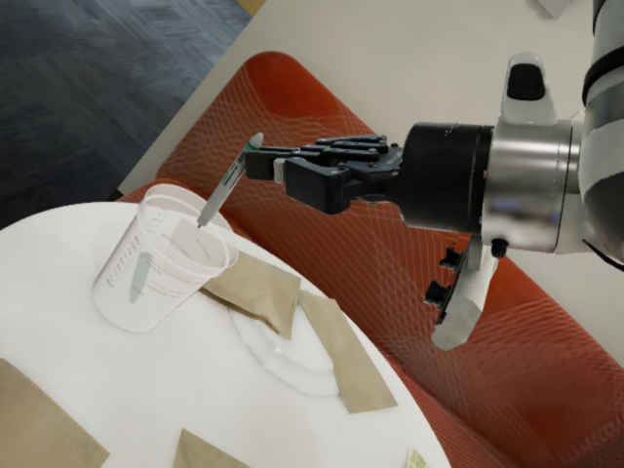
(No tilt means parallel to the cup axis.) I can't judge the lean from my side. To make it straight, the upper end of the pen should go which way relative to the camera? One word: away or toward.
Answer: away

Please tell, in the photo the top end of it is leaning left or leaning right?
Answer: left

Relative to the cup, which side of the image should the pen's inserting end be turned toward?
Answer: Left

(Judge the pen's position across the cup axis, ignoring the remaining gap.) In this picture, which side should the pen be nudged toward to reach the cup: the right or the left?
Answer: It should be nudged toward the left.
